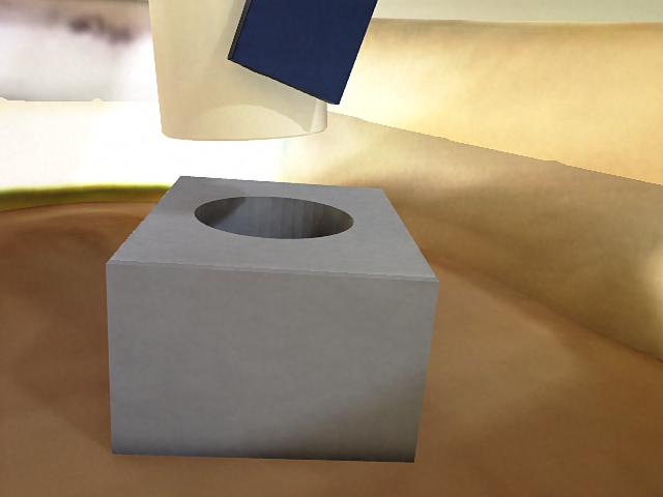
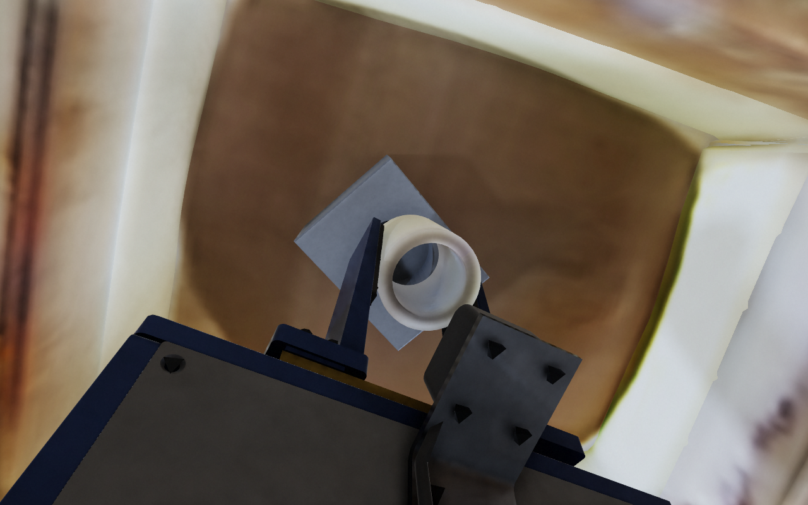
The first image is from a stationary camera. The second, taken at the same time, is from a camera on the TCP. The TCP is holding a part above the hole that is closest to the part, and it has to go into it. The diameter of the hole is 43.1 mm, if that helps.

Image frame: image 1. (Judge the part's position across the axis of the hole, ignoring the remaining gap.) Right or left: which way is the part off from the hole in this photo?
It's off to the left.

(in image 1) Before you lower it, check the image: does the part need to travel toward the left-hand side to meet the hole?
No

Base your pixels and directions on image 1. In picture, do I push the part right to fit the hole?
Yes

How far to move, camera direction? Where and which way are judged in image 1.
1.6 mm away from the camera.

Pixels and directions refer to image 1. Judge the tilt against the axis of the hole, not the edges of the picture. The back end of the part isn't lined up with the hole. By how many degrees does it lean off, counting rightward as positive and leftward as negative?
-6°

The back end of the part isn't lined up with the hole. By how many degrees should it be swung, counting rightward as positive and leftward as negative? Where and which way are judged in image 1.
+6°

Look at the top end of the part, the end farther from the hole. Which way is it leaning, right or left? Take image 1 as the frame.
Left

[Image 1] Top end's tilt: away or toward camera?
away
